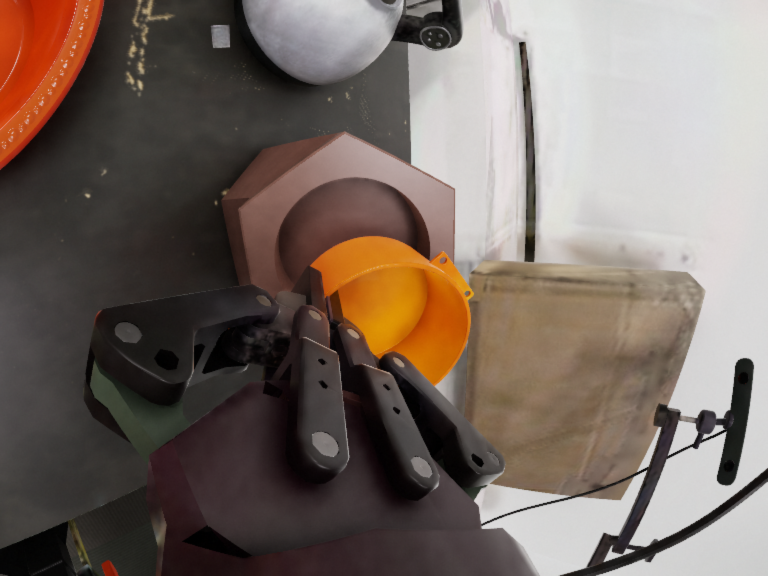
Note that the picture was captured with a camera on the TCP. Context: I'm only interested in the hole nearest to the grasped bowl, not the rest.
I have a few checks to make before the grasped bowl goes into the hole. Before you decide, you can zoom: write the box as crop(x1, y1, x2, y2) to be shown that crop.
crop(120, 110, 510, 500)
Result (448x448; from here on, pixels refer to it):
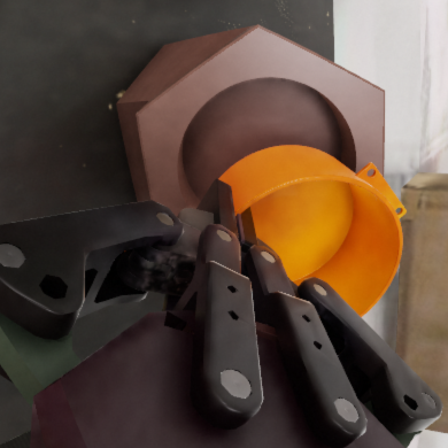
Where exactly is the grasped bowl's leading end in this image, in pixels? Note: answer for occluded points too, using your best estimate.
[280, 220]
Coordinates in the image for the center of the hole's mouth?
[268, 169]
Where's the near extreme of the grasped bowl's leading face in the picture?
[258, 150]
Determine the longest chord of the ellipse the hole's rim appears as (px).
180 px
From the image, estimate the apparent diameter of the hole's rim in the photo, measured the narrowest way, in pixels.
169 px
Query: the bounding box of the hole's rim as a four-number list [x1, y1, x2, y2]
[177, 78, 356, 248]
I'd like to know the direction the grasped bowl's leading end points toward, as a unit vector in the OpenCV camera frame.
[-0.31, -0.46, 0.83]
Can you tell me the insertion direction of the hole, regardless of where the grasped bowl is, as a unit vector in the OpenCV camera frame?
[-0.19, -0.39, 0.90]
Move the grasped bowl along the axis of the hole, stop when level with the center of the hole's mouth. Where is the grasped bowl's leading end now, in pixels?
[278, 214]
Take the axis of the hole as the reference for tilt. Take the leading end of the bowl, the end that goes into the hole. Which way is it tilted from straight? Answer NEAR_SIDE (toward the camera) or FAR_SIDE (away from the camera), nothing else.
NEAR_SIDE
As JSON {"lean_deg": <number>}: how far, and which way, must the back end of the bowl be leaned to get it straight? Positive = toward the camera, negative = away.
{"lean_deg": 7}
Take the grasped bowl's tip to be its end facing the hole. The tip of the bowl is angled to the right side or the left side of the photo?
It is angled to the left side.
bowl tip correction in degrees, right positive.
6
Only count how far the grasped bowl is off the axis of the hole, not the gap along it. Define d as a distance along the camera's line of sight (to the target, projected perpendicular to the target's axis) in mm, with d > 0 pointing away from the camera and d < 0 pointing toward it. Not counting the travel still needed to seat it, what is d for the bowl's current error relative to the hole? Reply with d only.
24
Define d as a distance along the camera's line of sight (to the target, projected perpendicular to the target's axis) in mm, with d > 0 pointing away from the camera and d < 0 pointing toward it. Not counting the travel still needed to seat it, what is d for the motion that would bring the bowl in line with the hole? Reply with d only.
-24
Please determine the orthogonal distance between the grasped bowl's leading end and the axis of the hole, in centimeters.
2.4 cm
